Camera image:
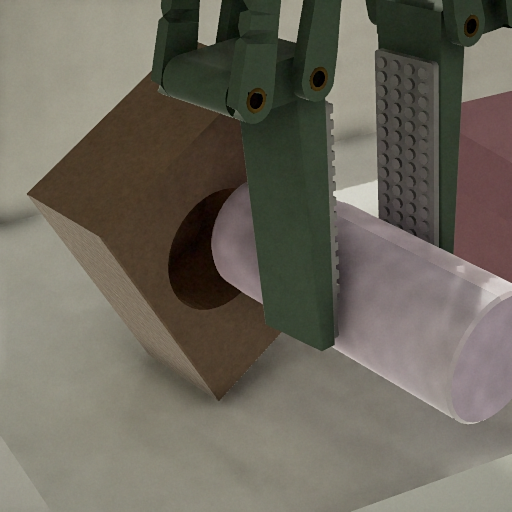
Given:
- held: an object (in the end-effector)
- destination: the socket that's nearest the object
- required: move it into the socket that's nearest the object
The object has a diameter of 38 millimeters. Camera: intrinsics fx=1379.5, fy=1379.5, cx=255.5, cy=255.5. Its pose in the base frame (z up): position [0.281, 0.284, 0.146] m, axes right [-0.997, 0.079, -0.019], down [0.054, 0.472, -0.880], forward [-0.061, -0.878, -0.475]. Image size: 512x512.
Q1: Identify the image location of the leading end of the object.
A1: (251, 226)

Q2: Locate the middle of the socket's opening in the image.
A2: (219, 249)

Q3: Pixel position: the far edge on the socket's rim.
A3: (258, 269)

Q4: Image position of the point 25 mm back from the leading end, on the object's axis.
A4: (309, 257)

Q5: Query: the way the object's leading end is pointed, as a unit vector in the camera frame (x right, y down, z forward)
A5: [-0.67, -0.37, 0.65]

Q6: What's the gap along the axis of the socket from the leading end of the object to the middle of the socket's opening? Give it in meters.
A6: 0.0017 m

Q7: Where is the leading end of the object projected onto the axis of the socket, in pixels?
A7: (223, 251)

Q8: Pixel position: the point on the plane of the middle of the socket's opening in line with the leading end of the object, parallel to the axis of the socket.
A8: (248, 224)

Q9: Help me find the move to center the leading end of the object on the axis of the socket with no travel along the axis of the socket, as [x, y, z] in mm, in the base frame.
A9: [9.2, 6.7, -4.4]

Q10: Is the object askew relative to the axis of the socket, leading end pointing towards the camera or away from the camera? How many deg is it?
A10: 2° towards

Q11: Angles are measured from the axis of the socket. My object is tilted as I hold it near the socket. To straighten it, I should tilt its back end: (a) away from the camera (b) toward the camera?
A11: b

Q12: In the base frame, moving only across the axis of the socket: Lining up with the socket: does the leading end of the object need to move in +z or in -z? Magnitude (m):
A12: 0.0044 m -z

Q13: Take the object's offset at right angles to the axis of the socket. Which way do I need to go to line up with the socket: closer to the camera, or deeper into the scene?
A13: Closer to the camera.

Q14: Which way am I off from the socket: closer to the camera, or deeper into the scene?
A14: Deeper into the scene.

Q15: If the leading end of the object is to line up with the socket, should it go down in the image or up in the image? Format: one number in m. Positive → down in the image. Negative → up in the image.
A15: 0.0107

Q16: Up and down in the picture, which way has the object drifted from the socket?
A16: Up
